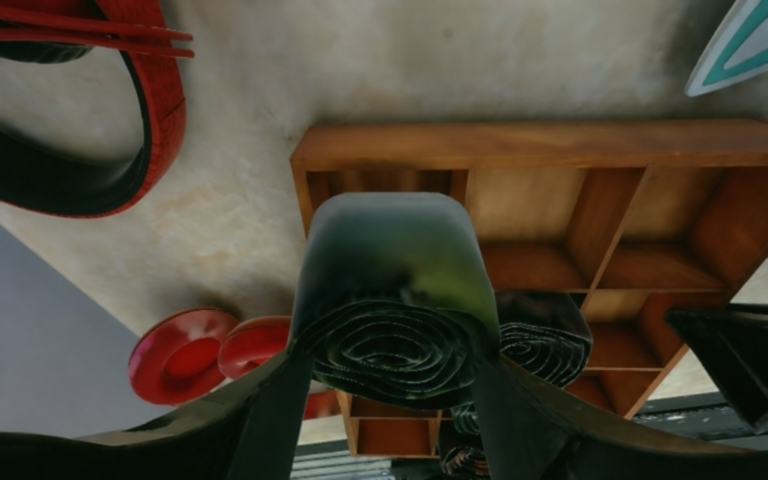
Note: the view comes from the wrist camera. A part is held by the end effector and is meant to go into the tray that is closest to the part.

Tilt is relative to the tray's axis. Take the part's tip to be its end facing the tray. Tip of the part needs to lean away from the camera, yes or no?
Yes
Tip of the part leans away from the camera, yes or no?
No
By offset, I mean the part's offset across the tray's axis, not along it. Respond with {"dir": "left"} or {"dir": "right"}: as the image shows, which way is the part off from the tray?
{"dir": "right"}
